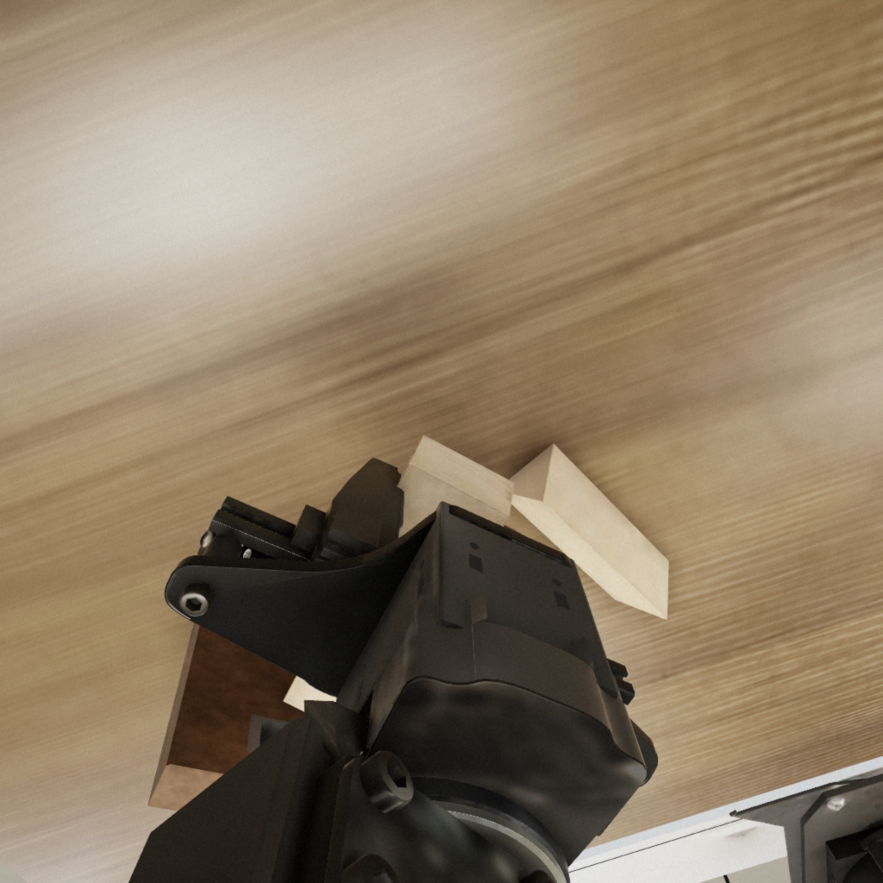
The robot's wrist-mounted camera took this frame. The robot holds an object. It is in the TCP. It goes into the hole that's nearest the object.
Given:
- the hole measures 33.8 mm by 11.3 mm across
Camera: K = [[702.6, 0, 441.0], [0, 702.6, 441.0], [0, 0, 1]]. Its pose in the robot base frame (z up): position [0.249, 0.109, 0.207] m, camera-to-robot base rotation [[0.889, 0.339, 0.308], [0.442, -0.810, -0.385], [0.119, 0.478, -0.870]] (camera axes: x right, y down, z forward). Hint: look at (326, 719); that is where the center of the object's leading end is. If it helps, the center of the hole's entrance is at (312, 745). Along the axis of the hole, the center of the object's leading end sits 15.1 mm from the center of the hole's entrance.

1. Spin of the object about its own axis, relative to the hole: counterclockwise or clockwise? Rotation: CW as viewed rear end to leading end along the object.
Clockwise
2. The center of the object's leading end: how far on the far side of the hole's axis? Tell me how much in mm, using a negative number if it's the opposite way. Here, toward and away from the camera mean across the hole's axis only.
-2.9
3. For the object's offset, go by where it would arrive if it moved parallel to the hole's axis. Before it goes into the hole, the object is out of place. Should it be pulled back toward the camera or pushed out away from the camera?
Pushed out
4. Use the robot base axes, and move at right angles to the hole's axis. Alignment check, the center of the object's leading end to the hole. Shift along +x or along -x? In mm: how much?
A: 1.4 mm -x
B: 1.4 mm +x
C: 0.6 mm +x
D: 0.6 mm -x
B
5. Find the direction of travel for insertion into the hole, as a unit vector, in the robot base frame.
[0.00, -1.00, 0.00]
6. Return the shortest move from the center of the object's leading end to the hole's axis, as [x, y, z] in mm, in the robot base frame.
[1.4, 0.0, -2.6]
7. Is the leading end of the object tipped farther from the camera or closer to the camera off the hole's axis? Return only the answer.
Closer
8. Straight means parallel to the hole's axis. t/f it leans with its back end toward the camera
false
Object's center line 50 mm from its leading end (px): (397, 594)
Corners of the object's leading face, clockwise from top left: (286, 694), (369, 736), (367, 745), (282, 702)
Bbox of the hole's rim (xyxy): [258, 719, 362, 771]
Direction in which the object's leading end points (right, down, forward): [-0.45, 0.83, 0.33]
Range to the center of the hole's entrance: 24.4 cm
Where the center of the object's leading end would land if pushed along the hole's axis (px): (308, 751)
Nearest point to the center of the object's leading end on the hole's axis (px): (330, 713)
